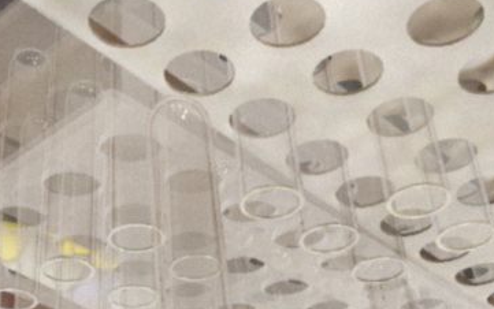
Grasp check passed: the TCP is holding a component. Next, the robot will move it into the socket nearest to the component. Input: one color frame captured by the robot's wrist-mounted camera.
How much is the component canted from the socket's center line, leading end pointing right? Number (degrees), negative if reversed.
-2
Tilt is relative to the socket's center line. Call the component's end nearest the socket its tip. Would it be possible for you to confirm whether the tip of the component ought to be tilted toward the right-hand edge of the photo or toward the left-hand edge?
It ought to be tilted toward the right-hand edge.
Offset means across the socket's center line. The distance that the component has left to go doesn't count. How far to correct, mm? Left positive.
-4.5 mm
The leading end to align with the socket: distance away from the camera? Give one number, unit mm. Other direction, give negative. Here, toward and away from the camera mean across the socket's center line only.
-3.3
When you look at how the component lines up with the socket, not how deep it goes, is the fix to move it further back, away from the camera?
No
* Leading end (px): [175, 101]
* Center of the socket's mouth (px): [199, 74]
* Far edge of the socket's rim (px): [200, 96]
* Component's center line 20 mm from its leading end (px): [184, 196]
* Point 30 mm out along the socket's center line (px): [208, 218]
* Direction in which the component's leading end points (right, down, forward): [-0.08, -0.81, 0.58]
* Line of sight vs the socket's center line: 50°
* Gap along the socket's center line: 3.4 mm
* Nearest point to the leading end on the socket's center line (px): [200, 88]
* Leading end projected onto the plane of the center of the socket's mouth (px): [175, 87]
